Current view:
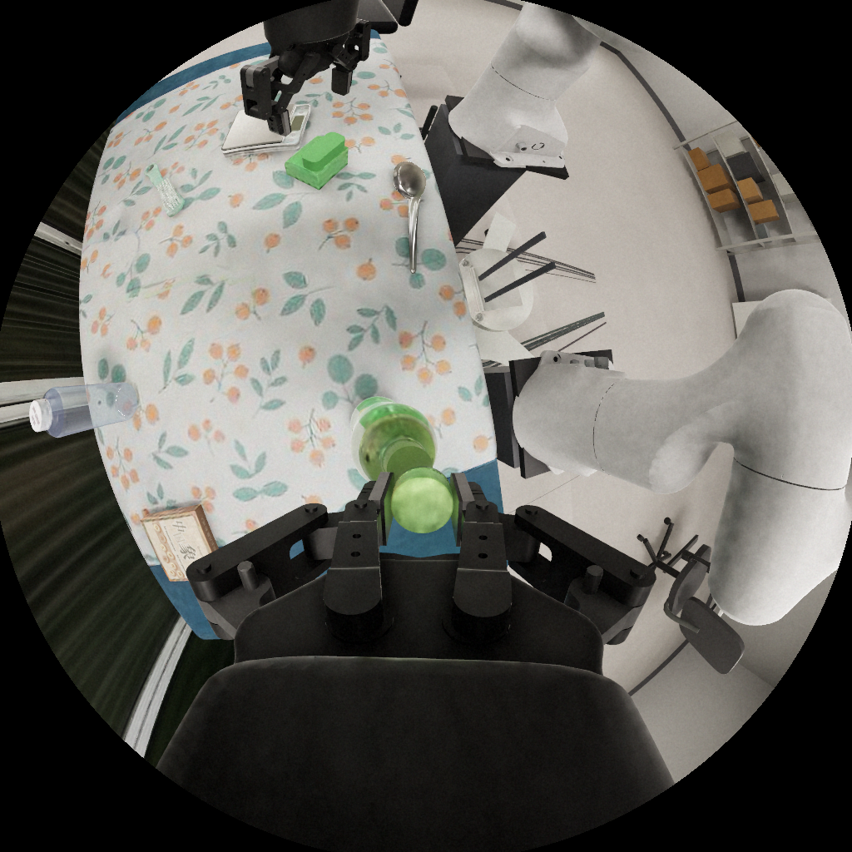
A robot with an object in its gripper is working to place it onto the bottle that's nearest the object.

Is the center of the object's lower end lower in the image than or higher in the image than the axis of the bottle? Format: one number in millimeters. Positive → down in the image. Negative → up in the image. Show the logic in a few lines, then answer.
Leading end at (422,493), bottle at (409,469)
Gap along the axis ≈ 9.9 mm
Pushed straight on, it lands at (418,487)
Its miss has a component of 18.9 px down in the image
Scale that way ≈ 1.74 px/mm
Offset = 18.9 / 1.74 = 10.9 mm
Final answer: 10.9
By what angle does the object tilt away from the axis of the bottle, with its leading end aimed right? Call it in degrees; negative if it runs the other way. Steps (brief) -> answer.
Leading end at (422,493)
10 mm back along its center line: (422,501)
If it were straight, that would be at (427,500)
The difference has a component of 5.0 px left
At about 2.0 px/mm, that's 5.0 / 2.0 = 2.5 mm
Its back end leans asin(2.5 / 10) = 14° that way, so its leading end points right
Final answer: 14
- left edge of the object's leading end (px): (393,493)
